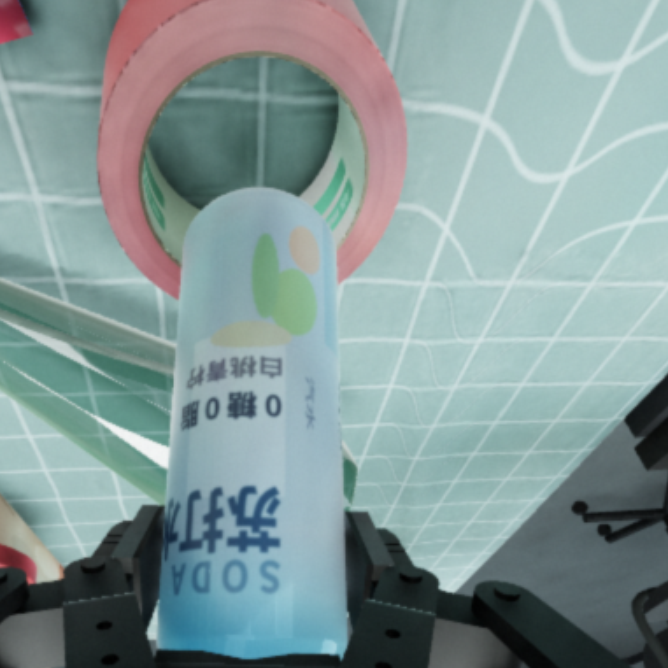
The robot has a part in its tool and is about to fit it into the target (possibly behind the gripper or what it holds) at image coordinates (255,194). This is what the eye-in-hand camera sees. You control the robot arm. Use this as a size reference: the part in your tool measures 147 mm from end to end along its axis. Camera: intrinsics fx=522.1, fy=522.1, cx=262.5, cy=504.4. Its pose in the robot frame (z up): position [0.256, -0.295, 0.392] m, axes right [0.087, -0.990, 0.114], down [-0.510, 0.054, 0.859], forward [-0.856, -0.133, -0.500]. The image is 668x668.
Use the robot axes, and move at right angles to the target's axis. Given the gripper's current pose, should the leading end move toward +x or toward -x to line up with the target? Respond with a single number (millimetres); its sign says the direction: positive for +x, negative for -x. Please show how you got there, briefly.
Move to the right ≈ 1.3 mm, along [0.26, -0.97, 0.00]
Move further from the camera ≈ -10.3 mm, along [-0.97, -0.26, 0.00]
x: 1.3 × 0.26 + -10.3 × -0.97 = 10.3 mm
=> 10.3
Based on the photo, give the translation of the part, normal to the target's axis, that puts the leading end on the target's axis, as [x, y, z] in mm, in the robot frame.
[10.2, 1.4, 0.0]
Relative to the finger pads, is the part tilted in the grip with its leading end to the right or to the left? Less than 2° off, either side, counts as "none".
none
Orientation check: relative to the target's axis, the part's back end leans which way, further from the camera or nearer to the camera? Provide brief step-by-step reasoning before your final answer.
Leading end at [260, 239]
50 mm back along its center line: [257, 368]
If it were straight, that would be at [278, 341]
The difference has a component of 26.7 px further from the camera
At about 2.43 px/mm, that's 26.7 / 2.43 = 11.0 mm
Its back end leans asin(11.0 / 50) = 13° that way, so its leading end points nearer to the camera
=> further
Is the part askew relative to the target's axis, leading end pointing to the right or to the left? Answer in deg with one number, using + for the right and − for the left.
10
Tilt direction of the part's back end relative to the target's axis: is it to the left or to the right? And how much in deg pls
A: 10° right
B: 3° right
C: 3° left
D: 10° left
D
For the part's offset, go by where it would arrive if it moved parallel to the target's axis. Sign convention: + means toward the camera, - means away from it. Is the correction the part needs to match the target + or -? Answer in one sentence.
The correction is +.
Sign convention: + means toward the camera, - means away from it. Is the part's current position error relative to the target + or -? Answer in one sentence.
The error is -.
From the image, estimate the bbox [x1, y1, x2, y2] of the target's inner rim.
[142, 57, 364, 288]
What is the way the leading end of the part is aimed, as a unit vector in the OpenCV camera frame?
[0.02, -0.96, 0.28]
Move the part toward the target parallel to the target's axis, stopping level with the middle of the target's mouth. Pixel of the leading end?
[257, 224]
